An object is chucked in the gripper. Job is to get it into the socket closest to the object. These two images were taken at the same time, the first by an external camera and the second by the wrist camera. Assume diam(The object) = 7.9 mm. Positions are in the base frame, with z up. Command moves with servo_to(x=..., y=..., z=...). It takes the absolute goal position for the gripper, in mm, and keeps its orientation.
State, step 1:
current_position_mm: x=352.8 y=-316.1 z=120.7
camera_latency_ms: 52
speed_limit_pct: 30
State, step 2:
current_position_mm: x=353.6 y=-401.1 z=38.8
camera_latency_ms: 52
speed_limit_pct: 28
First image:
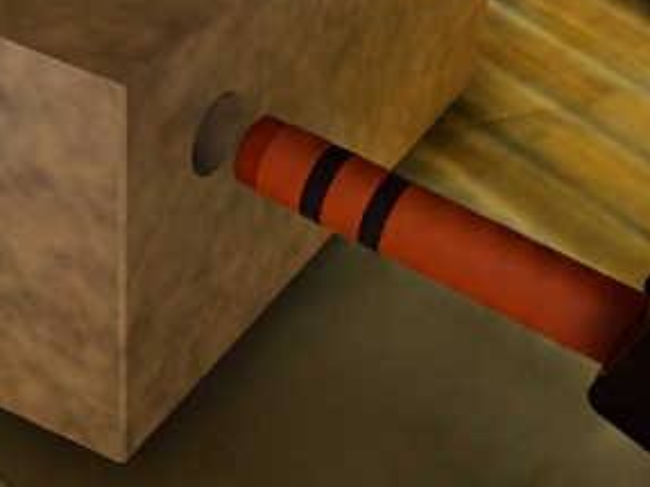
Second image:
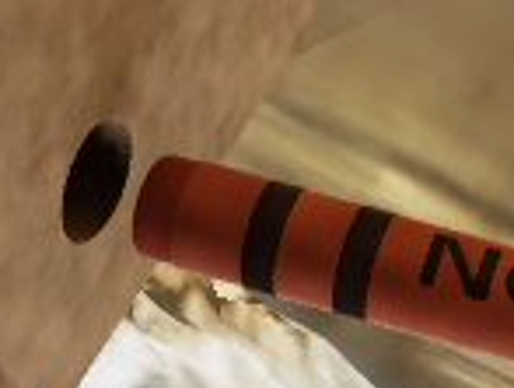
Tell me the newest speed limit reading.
28%
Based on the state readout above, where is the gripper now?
x=353.6 y=-401.1 z=38.8
